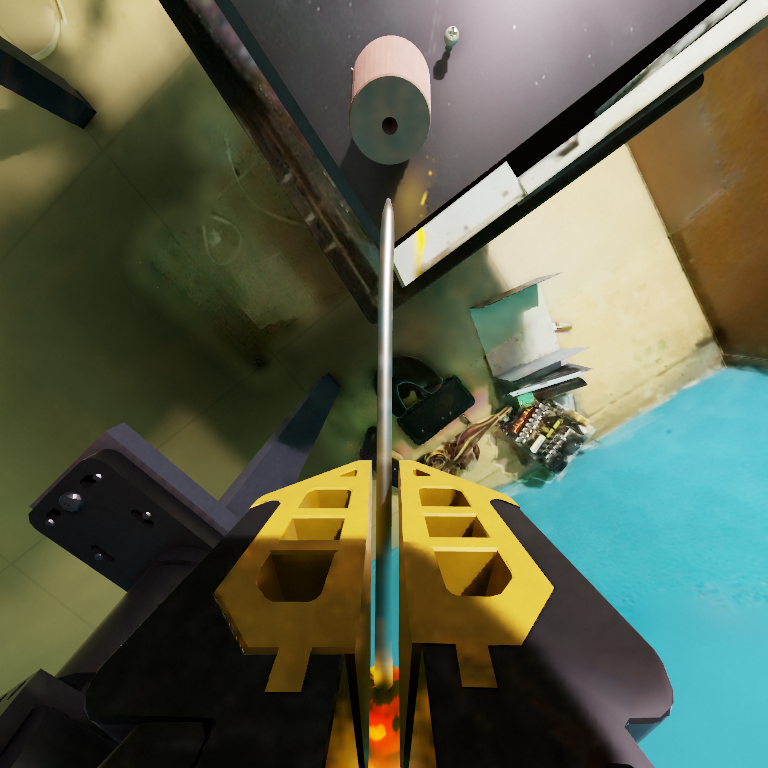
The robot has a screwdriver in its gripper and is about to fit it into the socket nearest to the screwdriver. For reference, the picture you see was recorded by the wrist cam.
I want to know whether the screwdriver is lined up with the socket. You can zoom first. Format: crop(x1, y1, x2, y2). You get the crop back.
crop(290, 90, 510, 310)
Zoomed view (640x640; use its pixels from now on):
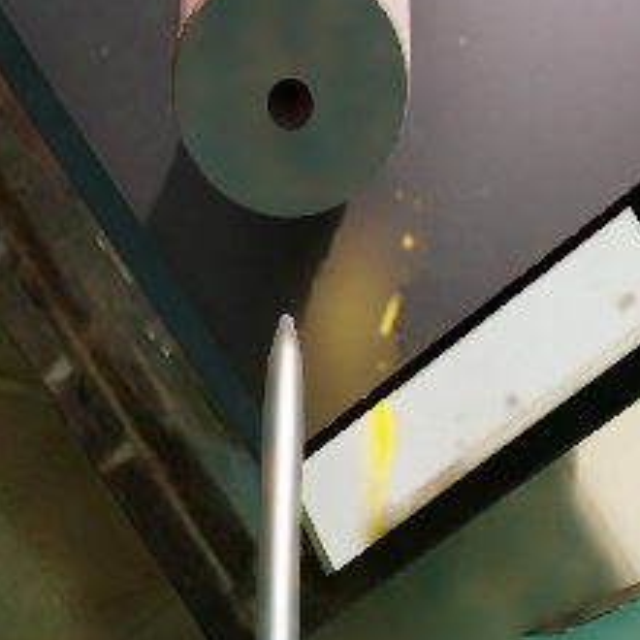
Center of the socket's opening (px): (290, 105)
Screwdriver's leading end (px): (286, 319)
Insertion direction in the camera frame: [0.02, -0.97, 0.22]
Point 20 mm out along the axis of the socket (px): (287, 232)
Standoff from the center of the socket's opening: 33 mm
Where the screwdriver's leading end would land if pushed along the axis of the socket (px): (290, 105)
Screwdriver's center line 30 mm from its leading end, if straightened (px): (281, 545)

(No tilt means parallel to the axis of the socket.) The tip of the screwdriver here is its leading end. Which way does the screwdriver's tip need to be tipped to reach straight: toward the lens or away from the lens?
Away from the lens, by 7.3°.
